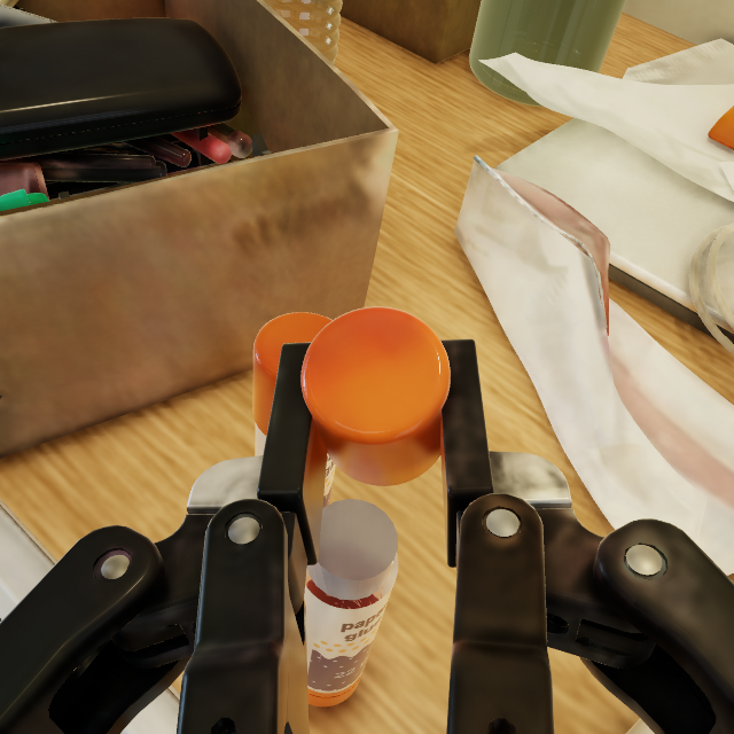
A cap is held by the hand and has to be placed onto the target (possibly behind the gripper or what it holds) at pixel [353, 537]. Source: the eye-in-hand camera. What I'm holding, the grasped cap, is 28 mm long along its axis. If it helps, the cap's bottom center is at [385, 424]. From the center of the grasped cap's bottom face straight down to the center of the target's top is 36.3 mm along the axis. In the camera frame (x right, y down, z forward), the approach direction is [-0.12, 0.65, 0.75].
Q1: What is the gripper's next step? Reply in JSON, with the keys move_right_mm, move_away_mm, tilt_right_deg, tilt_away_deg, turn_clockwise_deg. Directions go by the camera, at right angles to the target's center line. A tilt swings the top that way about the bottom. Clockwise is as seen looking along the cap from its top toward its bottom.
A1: {"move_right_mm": -1.0, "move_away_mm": -7.3, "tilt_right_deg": 8, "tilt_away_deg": 19, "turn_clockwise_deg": 0}
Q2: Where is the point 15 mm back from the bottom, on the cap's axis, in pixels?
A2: [380, 397]
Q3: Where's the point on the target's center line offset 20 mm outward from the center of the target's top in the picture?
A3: [363, 493]
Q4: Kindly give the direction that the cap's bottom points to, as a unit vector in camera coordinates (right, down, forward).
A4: [0.08, 0.41, 0.91]
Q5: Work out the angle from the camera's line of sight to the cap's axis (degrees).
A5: 20°
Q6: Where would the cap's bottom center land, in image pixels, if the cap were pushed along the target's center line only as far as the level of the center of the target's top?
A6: [364, 512]
